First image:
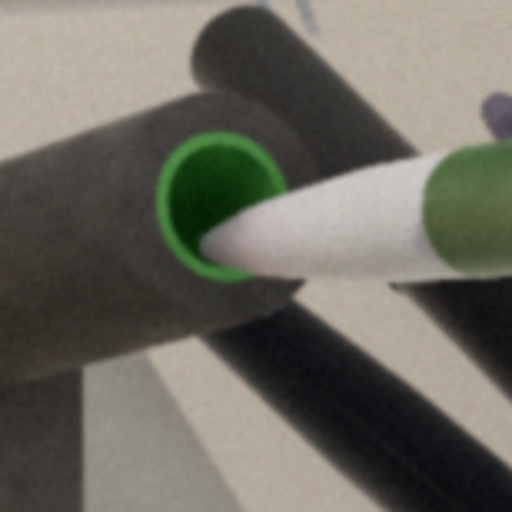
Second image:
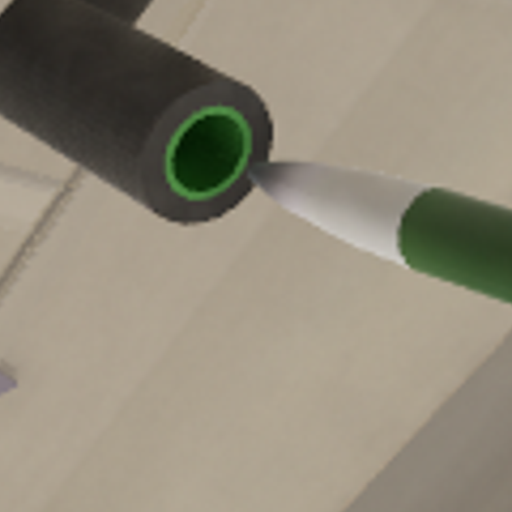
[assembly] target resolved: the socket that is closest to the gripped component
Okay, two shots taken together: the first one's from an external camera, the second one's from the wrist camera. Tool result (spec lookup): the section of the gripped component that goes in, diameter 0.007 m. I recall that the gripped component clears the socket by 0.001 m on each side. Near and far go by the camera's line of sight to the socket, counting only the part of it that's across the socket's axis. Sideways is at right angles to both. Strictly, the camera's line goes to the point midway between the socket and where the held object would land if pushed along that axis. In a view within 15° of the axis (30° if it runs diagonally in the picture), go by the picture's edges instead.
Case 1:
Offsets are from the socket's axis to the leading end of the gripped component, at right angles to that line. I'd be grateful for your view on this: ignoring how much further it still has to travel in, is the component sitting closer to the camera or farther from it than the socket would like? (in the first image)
closer

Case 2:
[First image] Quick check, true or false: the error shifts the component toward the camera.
True

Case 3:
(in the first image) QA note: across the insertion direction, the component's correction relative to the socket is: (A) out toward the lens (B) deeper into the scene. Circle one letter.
B

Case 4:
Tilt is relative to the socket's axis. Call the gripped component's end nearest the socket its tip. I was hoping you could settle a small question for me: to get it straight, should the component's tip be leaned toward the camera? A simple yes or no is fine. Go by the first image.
No

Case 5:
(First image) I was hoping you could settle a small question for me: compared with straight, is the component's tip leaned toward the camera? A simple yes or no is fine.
Yes

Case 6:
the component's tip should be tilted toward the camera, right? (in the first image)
no

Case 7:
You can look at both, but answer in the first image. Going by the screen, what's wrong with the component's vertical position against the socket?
It's low

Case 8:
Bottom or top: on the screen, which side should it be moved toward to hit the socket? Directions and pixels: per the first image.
top

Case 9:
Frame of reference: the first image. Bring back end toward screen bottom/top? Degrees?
Toward screen top, 5°

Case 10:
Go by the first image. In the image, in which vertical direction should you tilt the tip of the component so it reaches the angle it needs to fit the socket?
Down
